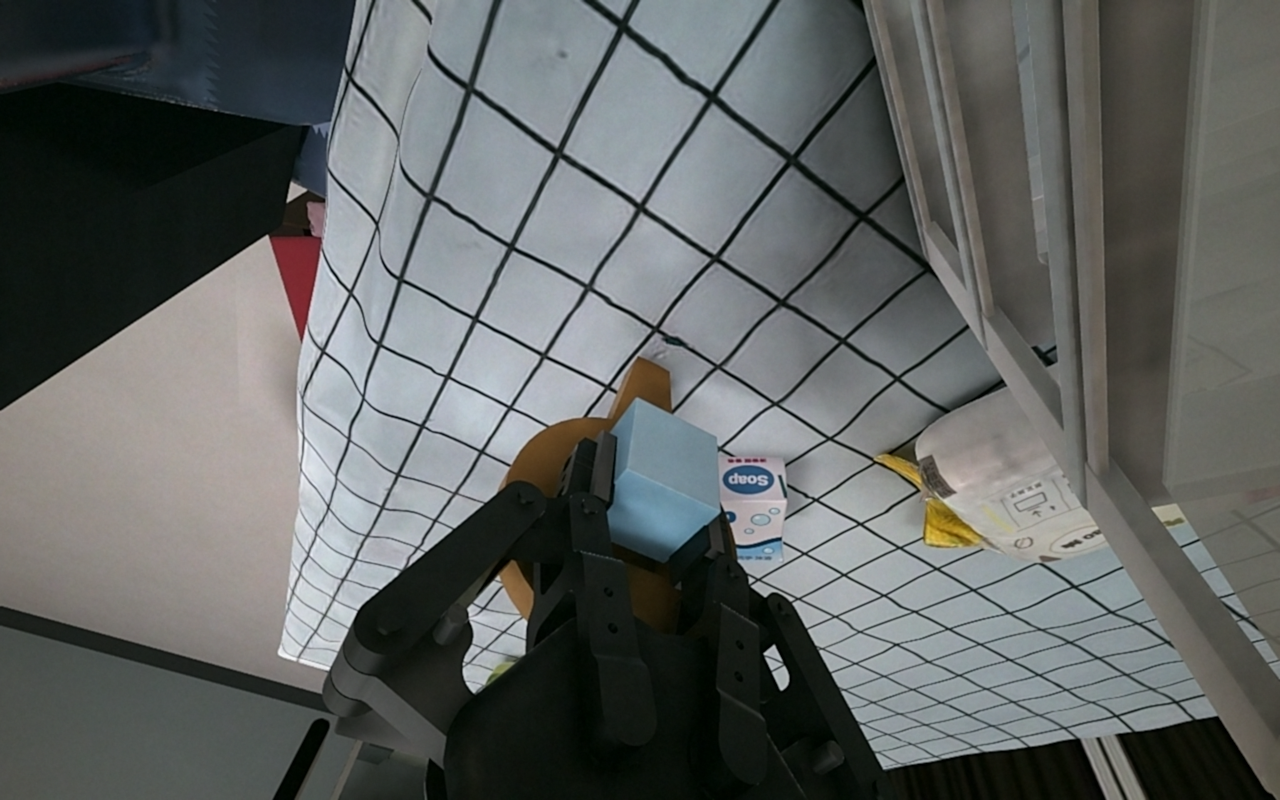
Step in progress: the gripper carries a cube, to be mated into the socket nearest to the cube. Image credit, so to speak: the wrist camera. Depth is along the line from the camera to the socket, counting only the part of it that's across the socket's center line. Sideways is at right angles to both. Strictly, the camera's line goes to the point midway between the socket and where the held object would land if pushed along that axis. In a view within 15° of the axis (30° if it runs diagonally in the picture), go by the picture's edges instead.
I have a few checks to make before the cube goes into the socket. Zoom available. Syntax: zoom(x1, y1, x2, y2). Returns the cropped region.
zoom(520, 380, 760, 620)
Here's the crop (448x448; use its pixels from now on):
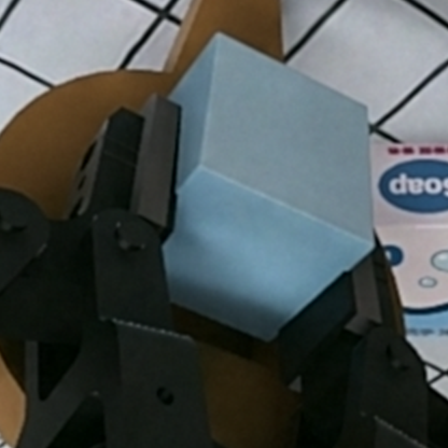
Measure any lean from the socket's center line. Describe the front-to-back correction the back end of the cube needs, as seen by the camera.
Leaning toward the camera
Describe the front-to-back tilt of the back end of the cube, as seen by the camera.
Leaning away from the camera
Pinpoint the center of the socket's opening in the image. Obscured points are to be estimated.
(207, 259)
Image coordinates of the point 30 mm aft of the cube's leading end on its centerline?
(277, 149)
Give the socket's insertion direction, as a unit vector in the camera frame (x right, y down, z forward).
[-0.47, 0.63, 0.62]
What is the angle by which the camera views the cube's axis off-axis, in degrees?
45°
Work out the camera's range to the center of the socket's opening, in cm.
20.5 cm
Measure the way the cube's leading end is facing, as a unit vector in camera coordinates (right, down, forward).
[-0.50, 0.65, 0.58]
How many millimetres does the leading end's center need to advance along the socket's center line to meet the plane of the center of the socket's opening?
3.3 mm
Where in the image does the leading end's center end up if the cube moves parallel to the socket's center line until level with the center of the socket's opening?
(192, 244)
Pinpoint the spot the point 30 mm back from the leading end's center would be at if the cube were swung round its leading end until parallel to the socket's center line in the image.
(273, 154)
